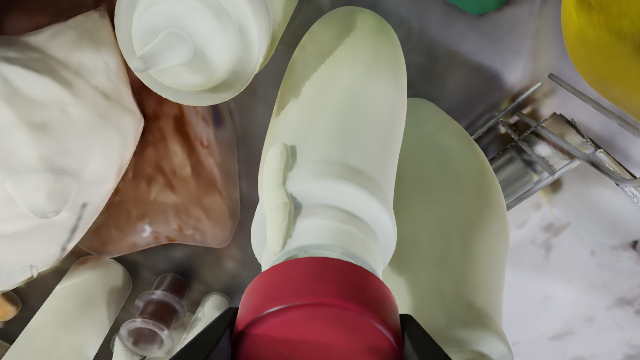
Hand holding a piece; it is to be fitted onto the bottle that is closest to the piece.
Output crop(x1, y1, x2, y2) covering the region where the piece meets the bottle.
crop(140, 90, 410, 360)
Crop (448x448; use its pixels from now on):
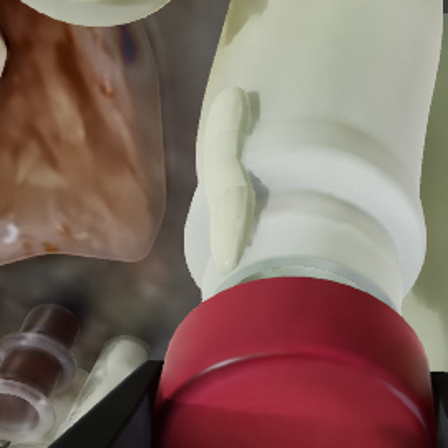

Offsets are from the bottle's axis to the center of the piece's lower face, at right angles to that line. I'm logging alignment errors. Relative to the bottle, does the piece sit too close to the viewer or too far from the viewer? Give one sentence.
It sits too close to the viewer.

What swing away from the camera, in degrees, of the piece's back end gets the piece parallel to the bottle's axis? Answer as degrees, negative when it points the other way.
2

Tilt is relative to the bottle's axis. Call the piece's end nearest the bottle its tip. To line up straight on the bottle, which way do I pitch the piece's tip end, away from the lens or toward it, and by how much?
Toward the lens, 2°

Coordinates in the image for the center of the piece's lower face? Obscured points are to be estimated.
(296, 379)

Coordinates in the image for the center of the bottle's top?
(296, 335)

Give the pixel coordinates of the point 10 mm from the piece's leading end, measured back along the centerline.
(293, 436)

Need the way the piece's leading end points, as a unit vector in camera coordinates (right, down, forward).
[0.04, -0.49, 0.87]

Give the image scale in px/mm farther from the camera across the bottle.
4.5

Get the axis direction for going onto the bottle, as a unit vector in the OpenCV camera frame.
[0.04, -0.52, 0.86]

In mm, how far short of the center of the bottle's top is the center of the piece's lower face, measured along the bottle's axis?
12.1 mm

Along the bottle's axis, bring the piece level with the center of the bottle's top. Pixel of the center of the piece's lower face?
(299, 319)

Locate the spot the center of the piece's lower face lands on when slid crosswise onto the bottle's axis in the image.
(292, 395)
